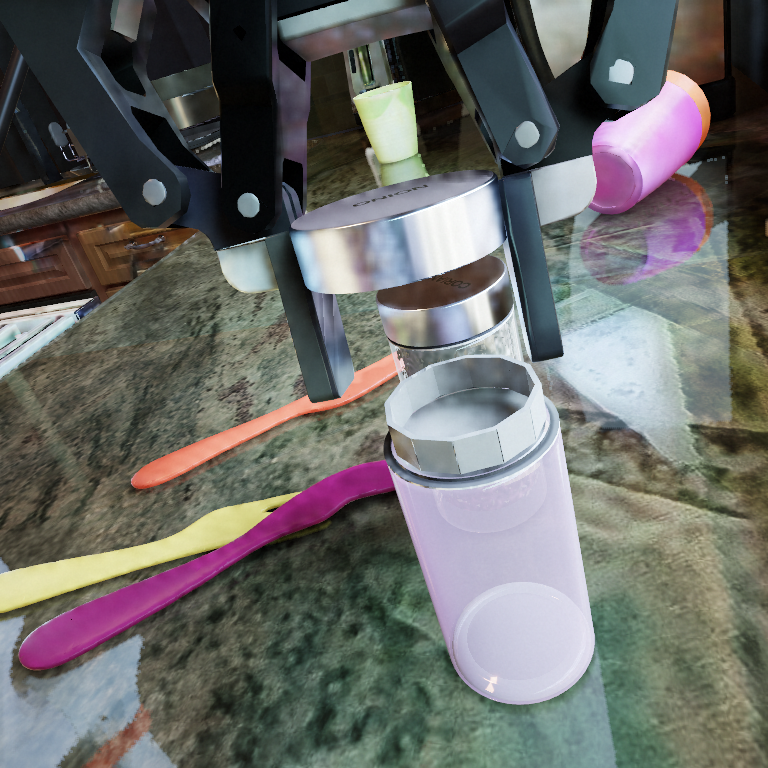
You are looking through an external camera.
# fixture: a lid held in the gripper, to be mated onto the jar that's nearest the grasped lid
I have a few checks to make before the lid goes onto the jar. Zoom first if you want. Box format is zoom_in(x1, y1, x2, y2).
zoom_in(250, 170, 680, 600)
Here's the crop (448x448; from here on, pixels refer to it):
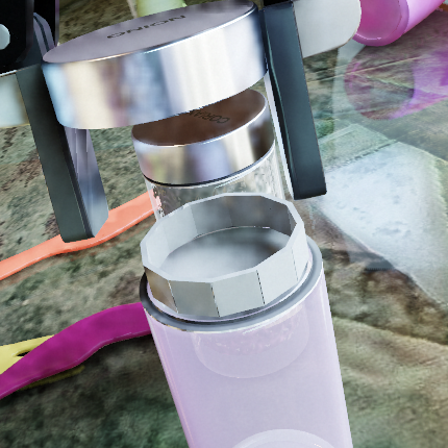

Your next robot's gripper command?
Tilt the lid's rear end 6° to the near side, pivoting on its bottom. Move the lid 0.0044 m right and 0.0008 m to the far side. Then guide it straight on.

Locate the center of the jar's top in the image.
(218, 233)

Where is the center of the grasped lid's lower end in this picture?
(161, 90)

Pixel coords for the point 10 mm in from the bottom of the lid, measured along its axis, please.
(149, 41)

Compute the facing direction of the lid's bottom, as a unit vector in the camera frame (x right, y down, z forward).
[0.24, 0.89, 0.39]

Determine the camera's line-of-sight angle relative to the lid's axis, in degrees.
77

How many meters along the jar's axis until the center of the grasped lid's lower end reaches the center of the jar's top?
0.0362 m

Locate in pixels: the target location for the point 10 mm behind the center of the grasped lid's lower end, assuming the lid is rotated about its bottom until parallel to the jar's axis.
(148, 43)

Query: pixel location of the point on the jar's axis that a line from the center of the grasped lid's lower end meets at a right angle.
(181, 83)

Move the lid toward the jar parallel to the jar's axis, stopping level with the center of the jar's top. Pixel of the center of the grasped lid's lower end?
(200, 239)
